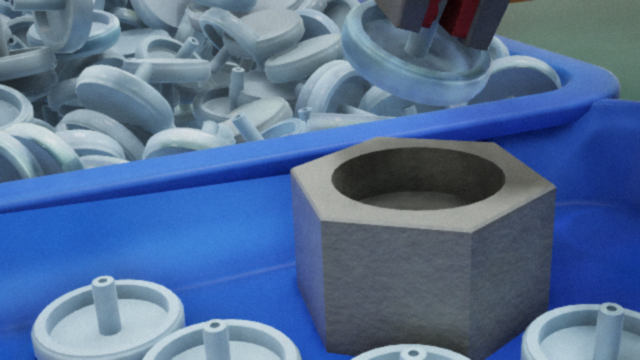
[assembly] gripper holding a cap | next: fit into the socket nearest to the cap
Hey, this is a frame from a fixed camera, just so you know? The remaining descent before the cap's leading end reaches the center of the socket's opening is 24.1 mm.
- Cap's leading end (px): (410, 63)
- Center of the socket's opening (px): (417, 175)
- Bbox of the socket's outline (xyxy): [331, 147, 505, 210]
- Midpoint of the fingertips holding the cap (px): (432, 8)
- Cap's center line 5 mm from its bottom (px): (418, 43)
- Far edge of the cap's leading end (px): (417, 31)
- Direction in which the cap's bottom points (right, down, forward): [-0.26, 0.75, 0.61]
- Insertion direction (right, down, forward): [0.04, 0.93, 0.37]
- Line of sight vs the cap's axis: 62°
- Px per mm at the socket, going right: 4.6
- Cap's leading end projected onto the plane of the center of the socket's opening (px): (411, 170)

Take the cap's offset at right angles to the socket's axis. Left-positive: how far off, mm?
1.3 mm

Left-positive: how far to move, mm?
-1.3 mm

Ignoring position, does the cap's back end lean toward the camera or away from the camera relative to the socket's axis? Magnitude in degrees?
Toward, 16°

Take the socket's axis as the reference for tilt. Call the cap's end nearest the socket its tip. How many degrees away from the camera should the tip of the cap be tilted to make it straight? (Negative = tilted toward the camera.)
-16°

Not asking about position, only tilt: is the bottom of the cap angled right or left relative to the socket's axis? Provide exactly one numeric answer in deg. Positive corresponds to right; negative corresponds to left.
-19

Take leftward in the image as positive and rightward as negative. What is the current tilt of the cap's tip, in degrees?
19°

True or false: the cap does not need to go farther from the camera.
True

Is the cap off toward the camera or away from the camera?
away from the camera
